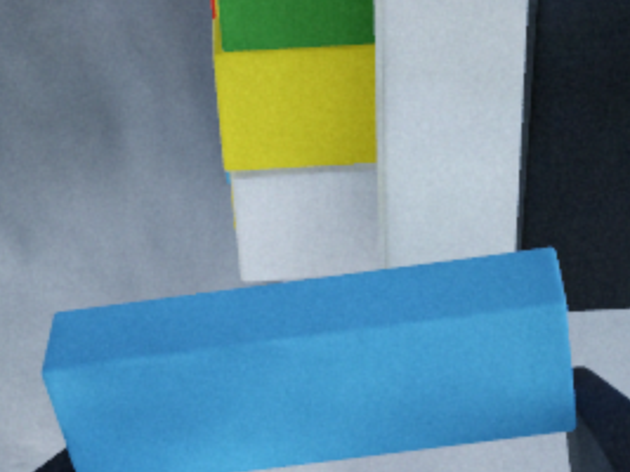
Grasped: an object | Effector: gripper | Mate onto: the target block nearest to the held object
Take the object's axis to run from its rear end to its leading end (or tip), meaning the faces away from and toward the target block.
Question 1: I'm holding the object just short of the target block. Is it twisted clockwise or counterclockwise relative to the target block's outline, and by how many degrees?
Counterclockwise, 6 degrees.

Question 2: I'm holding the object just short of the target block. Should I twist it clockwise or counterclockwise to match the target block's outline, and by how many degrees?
Clockwise, 6 degrees.

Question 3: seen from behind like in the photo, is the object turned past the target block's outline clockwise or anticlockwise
anticlockwise

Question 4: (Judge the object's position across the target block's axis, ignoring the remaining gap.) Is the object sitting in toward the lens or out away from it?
out

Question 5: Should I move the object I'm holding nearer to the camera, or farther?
I should move it nearer.

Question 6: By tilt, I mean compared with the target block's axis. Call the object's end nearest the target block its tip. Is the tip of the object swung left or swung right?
It's swung right.

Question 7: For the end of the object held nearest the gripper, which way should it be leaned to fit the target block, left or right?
right

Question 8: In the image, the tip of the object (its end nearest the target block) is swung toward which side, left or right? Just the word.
right
